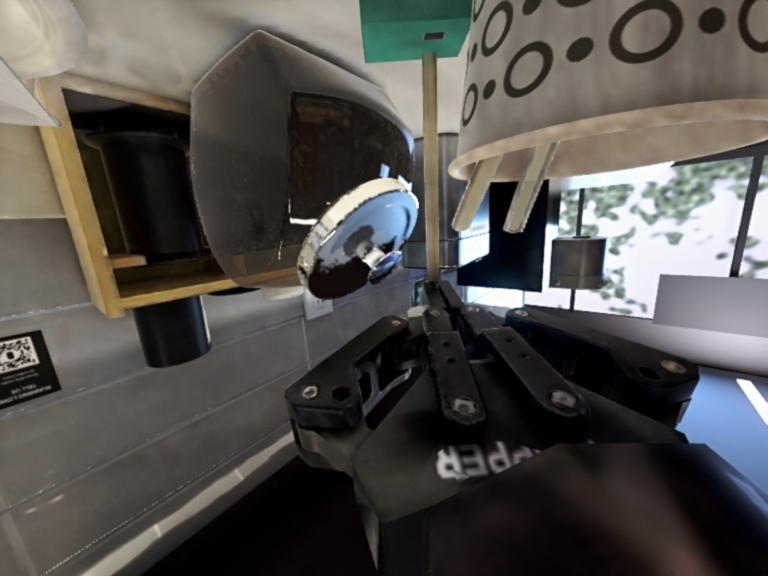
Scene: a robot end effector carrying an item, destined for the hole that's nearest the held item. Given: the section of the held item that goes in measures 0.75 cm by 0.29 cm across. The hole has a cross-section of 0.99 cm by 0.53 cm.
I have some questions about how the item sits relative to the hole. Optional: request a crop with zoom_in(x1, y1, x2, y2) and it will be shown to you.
zoom_in(390, 20, 490, 120)
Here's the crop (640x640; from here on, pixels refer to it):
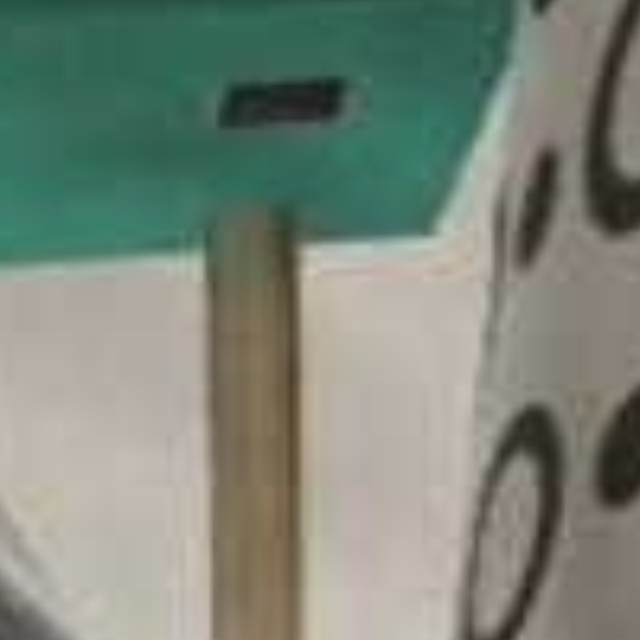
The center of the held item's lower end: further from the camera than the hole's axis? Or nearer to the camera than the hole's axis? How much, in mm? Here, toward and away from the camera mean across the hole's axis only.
further, 3 mm
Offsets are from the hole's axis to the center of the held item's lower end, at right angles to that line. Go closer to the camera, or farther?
Closer.
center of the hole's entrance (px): (283, 102)
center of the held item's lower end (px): (252, 214)
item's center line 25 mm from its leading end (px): (258, 565)
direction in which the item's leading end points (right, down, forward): [-0.06, -0.97, -0.22]
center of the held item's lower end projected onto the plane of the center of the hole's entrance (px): (250, 133)
